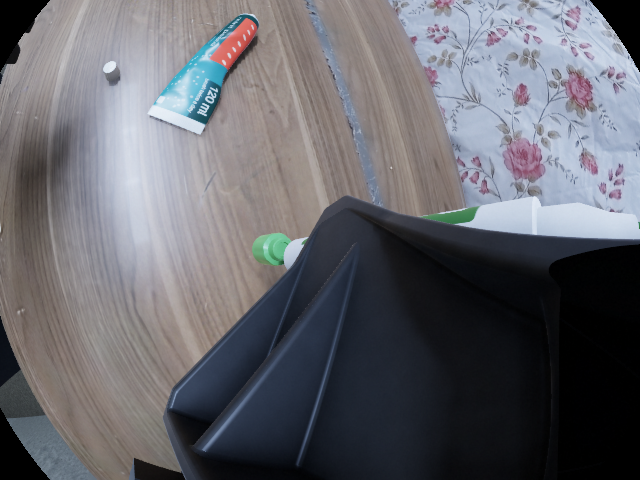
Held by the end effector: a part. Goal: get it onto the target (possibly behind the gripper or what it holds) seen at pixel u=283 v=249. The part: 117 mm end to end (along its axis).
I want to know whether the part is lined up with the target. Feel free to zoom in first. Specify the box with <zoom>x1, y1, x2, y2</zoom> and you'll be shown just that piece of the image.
<zoom>250, 200, 350, 300</zoom>
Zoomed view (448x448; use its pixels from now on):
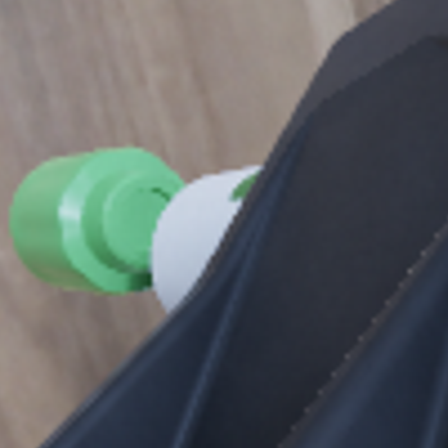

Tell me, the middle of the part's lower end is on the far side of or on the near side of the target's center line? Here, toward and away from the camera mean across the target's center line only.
far side

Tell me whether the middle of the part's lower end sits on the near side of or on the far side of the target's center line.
far side

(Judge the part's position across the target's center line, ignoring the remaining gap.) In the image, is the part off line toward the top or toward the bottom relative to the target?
Toward the bottom

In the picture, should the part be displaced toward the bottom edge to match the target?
No

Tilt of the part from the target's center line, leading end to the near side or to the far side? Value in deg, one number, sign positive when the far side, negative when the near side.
-1

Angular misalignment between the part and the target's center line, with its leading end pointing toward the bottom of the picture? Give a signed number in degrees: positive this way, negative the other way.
2

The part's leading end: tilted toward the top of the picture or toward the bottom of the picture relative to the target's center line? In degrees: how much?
down, 2 deg
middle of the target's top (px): [149, 220]
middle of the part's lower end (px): [227, 259]
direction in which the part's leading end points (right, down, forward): [-0.51, 0.07, 0.85]
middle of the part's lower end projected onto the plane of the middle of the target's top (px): [182, 257]
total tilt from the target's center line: 2 deg
